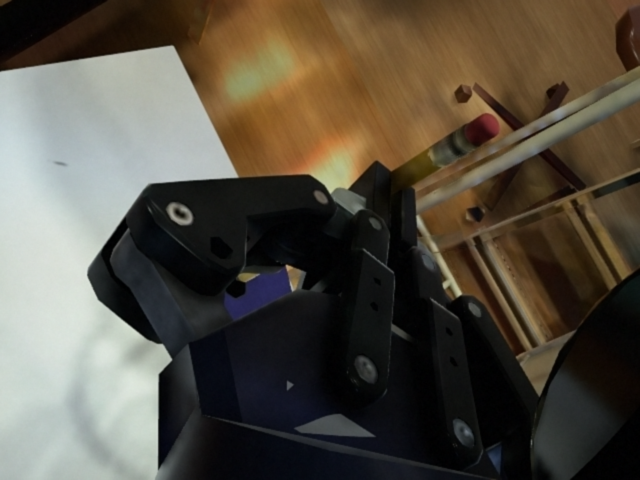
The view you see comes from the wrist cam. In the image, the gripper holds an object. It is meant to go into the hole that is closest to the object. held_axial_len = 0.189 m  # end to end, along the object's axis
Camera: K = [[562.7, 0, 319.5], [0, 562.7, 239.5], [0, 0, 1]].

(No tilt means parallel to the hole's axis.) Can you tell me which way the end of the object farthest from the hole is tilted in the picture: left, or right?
Right
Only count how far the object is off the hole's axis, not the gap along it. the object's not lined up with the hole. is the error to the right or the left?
to the left
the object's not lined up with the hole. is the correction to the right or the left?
to the right
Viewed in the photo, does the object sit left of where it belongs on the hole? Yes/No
Yes
